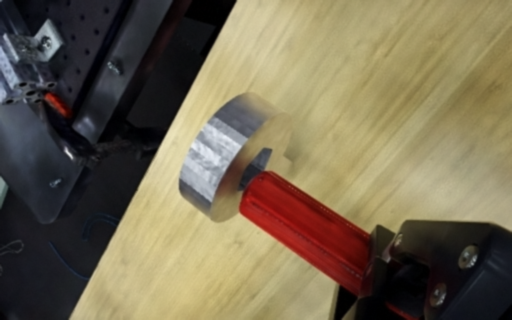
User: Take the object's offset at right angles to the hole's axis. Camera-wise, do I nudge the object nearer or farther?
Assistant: farther
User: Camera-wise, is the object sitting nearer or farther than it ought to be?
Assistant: nearer
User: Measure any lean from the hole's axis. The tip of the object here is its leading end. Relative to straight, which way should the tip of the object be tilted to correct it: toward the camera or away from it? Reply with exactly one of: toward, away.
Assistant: away
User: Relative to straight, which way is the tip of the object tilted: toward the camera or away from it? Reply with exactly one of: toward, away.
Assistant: toward
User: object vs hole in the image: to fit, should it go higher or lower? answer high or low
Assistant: high
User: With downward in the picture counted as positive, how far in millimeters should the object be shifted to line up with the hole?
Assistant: -9.3 mm
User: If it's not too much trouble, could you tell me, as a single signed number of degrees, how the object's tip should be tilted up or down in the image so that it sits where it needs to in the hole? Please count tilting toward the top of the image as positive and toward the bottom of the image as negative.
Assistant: +2°
